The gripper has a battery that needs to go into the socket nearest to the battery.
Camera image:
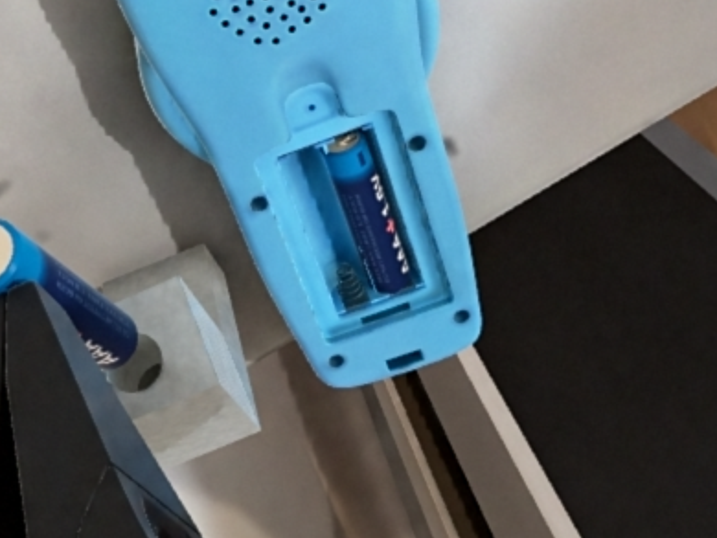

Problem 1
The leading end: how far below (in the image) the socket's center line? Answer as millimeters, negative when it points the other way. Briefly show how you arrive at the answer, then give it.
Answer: Leading end at (110, 340), socket at (133, 362)
Gap along the axis ≈ 23.1 mm
Pushed straight in, it lands at (147, 373)
Its miss has a component of 12.1 px toward the bottom of the picture
Scale that way ≈ 4.98 px/mm
Offset = 12.1 / 4.98 = 2.4 mm
Final answer: 2.4

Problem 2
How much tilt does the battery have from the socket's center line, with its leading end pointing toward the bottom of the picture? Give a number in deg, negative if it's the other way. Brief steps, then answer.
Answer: Leading end at (110, 340)
30 mm back along its center line: (35, 288)
If it were straight, that would be at (48, 284)
The difference has a component of 2.4 px toward the bottom of the picture
At about 6.27 px/mm, that's 2.4 / 6.27 = 0.4 mm
Its rear end leans asin(0.4 / 30) = 1° that way, so its leading end points toward the top of the picture
Final answer: -1

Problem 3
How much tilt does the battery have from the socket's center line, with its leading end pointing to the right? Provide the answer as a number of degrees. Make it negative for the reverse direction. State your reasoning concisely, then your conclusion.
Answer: Leading end at (110, 340)
30 mm back along its center line: (35, 288)
If it were straight, that would be at (48, 284)
The difference has a component of 13.8 px to the left
At about 6.19 px/mm, that's 13.8 / 6.19 = 2.2 mm
Its rear end leans asin(2.2 / 30) = 4° that way, so its leading end points to the right
Final answer: 4

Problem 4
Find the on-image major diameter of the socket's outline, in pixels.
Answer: 62 px

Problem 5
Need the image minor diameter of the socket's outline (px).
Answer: 56 px

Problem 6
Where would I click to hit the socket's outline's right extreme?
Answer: (162, 359)

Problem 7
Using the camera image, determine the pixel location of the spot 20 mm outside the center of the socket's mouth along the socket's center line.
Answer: (101, 333)

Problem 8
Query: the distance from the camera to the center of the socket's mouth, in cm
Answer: 19.4 cm
